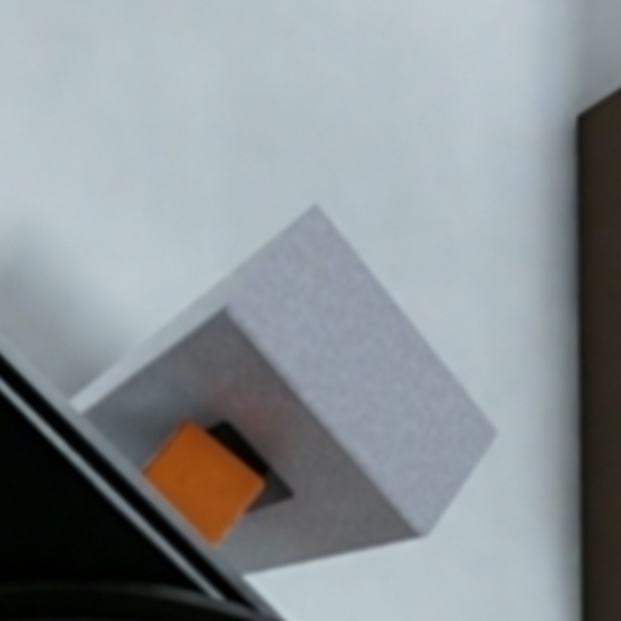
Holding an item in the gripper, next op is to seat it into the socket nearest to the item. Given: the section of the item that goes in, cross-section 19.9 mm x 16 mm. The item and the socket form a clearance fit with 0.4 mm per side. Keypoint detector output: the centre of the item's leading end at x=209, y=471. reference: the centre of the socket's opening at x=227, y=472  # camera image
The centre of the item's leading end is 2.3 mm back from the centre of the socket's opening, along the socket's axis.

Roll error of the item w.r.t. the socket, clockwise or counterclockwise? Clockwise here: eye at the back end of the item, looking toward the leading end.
counterclockwise
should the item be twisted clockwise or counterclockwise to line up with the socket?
clockwise
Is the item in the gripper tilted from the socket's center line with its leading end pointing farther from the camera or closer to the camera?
closer
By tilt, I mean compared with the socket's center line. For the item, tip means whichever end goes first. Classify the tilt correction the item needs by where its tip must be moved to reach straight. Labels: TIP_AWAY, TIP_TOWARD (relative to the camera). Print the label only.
TIP_AWAY
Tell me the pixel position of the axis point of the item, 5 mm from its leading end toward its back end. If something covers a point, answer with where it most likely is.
x=192, y=493
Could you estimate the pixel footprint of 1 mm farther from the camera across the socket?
3.2
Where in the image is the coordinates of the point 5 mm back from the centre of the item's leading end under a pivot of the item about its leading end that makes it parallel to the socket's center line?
x=192, y=492
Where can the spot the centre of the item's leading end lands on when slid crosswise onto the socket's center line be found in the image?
x=220, y=482
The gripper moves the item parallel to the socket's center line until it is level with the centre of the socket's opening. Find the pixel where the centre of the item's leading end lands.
x=217, y=462
